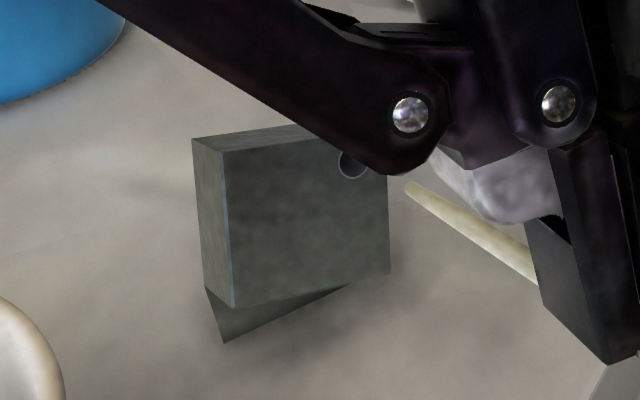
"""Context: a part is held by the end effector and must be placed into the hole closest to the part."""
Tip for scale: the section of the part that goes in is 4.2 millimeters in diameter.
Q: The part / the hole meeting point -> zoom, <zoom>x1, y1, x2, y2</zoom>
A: <zoom>280, 90, 490, 300</zoom>
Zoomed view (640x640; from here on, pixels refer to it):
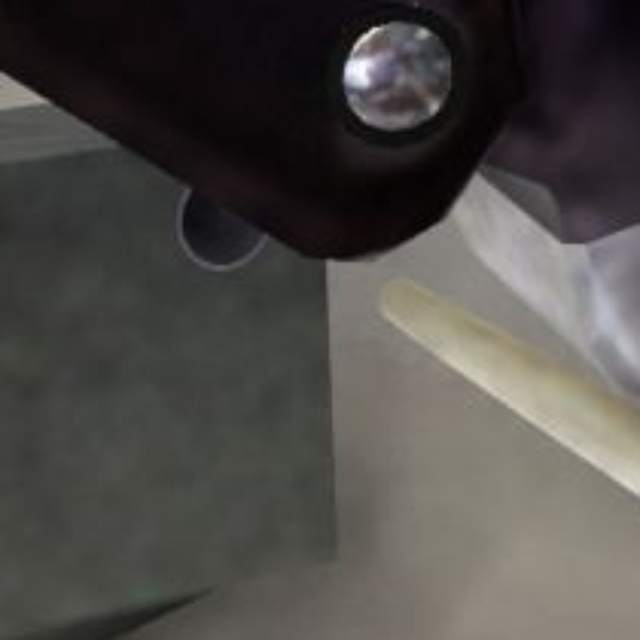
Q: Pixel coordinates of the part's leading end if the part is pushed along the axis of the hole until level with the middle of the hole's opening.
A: [231, 233]
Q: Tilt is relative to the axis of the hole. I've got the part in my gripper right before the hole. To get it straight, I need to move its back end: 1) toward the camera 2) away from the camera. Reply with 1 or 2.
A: 2
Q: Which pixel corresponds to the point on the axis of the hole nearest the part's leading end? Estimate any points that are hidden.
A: [390, 280]
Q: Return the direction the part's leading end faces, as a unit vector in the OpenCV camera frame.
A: [-0.22, -0.21, 0.95]
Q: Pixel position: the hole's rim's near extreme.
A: [185, 201]
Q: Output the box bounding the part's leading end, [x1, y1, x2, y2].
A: [375, 277, 417, 319]
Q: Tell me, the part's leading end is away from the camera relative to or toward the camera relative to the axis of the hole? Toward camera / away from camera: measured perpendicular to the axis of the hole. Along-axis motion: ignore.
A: Away
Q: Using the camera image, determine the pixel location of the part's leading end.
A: [396, 298]
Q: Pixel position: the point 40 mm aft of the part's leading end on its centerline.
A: [573, 411]
